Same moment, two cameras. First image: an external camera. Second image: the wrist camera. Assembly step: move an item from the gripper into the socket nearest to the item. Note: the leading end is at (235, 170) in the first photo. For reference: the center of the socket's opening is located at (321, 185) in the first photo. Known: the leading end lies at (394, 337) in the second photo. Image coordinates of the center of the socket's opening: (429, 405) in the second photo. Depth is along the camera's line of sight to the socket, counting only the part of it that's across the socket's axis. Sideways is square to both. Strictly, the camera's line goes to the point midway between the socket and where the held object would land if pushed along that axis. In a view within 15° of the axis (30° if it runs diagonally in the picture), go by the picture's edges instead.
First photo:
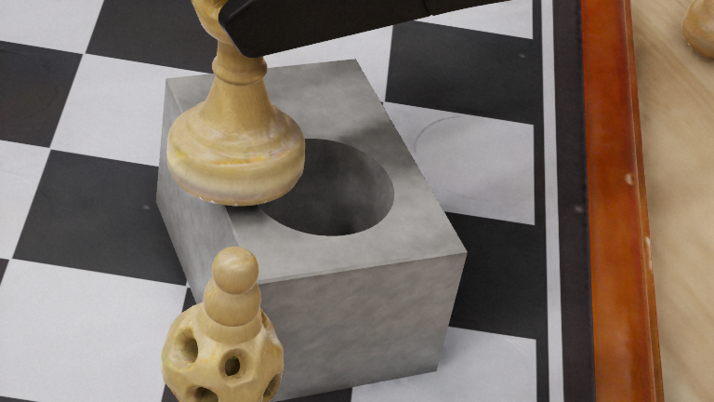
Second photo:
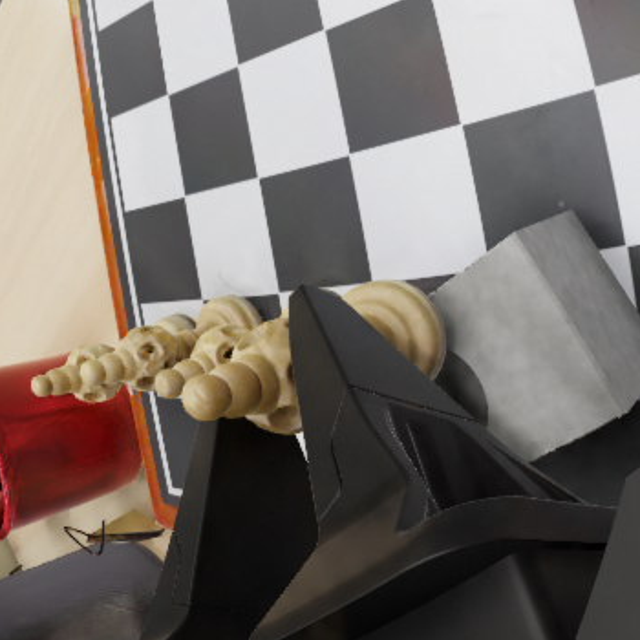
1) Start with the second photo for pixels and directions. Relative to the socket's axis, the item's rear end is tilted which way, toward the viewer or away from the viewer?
Toward
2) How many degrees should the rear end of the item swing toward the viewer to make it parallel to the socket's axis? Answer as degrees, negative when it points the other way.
-8
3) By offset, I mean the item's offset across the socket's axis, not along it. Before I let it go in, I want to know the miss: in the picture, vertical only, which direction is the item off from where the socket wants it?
Up
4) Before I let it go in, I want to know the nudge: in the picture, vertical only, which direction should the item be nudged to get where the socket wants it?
Down
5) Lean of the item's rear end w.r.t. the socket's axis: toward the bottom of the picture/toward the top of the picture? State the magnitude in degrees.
Up, 1 degree
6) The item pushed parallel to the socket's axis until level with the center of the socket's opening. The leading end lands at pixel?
(403, 333)
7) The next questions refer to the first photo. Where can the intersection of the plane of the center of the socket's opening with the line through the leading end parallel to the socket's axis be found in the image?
(233, 184)
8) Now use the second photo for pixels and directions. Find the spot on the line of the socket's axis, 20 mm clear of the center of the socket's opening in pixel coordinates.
(381, 435)
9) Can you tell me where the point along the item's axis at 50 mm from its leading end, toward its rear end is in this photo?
(260, 386)
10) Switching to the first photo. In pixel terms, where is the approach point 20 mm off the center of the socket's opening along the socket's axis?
(334, 110)
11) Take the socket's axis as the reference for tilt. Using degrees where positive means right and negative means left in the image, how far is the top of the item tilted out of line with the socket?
-4°
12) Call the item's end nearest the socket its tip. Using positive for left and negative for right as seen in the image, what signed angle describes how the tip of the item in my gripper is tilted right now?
-4°
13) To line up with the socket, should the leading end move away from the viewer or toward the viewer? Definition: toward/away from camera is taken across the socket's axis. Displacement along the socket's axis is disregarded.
Away
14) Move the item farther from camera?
Yes
